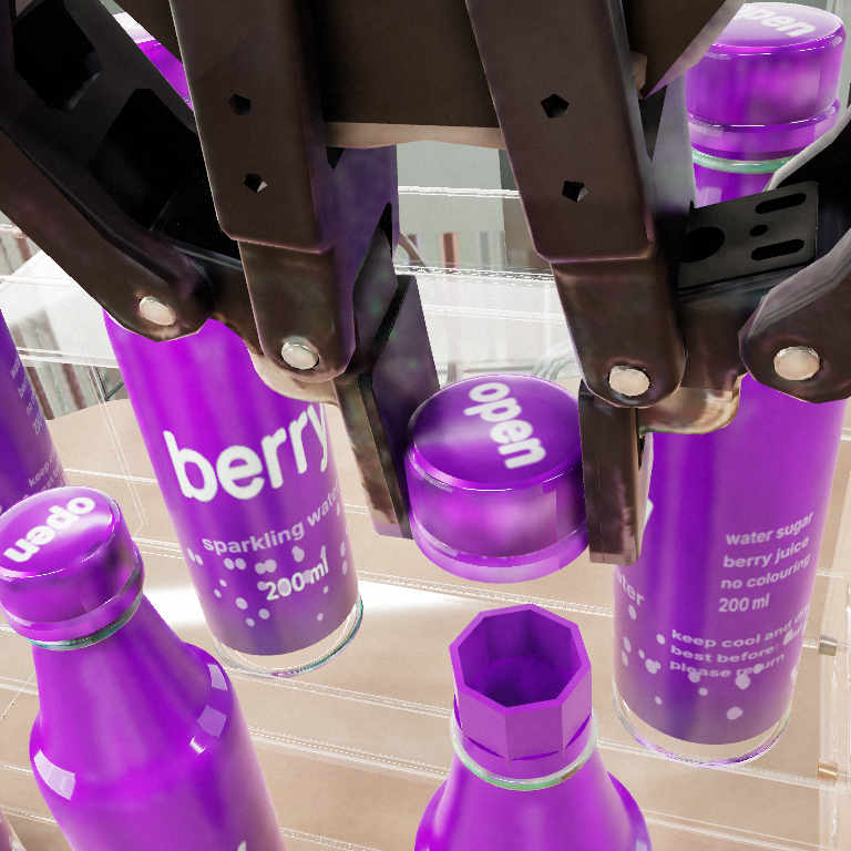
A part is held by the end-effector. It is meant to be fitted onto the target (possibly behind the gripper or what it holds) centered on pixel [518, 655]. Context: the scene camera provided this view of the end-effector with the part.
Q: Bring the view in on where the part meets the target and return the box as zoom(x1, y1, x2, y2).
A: zoom(300, 320, 780, 800)
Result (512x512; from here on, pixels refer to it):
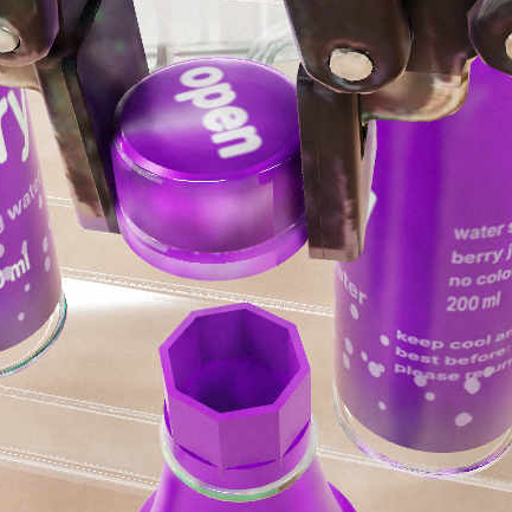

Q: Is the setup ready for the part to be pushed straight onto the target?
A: Not yet. Move the part 4.7 mm toward the viewer. Then guide it straight on.
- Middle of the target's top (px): [232, 358]
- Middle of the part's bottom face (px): [217, 205]
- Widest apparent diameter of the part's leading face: 203 px
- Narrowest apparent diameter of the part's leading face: 141 px
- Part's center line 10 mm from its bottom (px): [213, 153]
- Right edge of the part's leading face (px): [318, 199]
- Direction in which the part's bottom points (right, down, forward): [0.10, 0.77, 0.63]
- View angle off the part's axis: 46°
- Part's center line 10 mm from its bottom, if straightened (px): [213, 152]
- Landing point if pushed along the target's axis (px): [226, 335]
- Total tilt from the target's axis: 2°
